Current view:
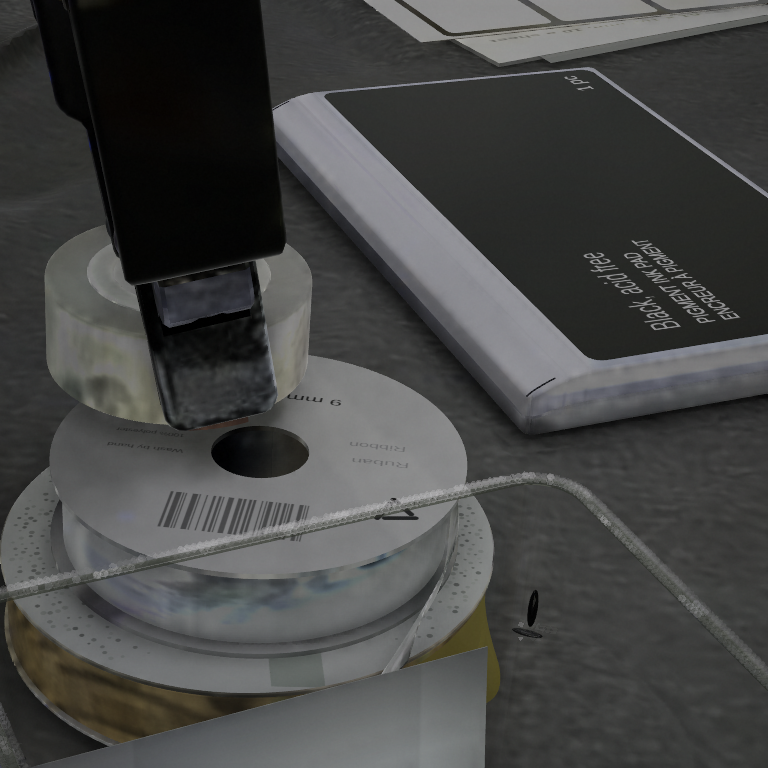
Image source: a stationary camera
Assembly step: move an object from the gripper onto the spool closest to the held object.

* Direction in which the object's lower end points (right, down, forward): [-0.07, 0.86, 0.50]
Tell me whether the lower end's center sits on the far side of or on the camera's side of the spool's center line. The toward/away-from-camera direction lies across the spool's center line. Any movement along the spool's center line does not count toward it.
Far side
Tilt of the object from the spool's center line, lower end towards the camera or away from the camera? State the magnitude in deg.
0 degrees
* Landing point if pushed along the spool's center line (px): x=179, y=397
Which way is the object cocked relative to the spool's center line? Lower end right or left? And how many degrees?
Left, 1 degree
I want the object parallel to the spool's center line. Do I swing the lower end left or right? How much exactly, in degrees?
Right, 1 degree
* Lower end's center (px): x=179, y=359
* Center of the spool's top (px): x=260, y=450
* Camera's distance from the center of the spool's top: 35.5 cm
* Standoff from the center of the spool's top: 9 mm
